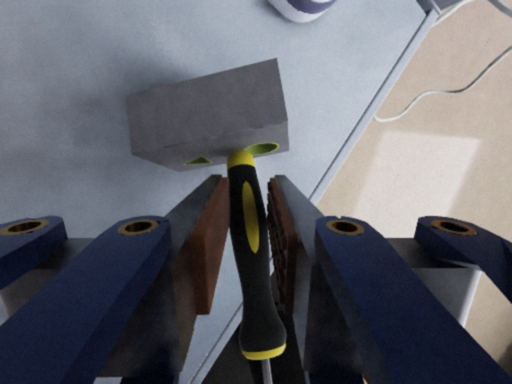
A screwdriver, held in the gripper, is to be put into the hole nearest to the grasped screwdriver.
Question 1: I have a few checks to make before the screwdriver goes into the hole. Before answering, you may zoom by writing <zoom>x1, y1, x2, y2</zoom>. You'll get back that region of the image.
<zoom>160, 120, 300, 260</zoom>
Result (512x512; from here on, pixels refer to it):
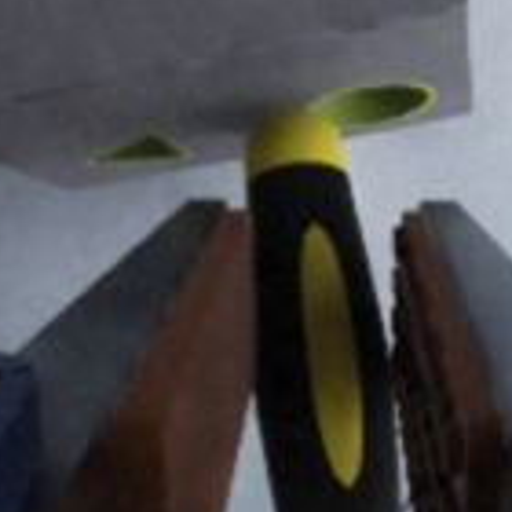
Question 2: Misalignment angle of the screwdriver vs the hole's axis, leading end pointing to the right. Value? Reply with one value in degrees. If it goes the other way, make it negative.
1
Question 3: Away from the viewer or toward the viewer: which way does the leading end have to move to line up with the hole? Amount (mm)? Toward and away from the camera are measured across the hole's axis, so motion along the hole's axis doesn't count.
away, 4 mm
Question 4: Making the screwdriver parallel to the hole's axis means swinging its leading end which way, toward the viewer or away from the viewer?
toward
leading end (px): (290, 124)
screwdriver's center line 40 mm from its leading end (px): (327, 419)
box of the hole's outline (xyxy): [304, 85, 429, 127]
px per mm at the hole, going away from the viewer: 2.1
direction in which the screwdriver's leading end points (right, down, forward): [-0.13, -0.93, 0.35]
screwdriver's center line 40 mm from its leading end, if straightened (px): (335, 423)
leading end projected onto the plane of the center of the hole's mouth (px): (288, 111)
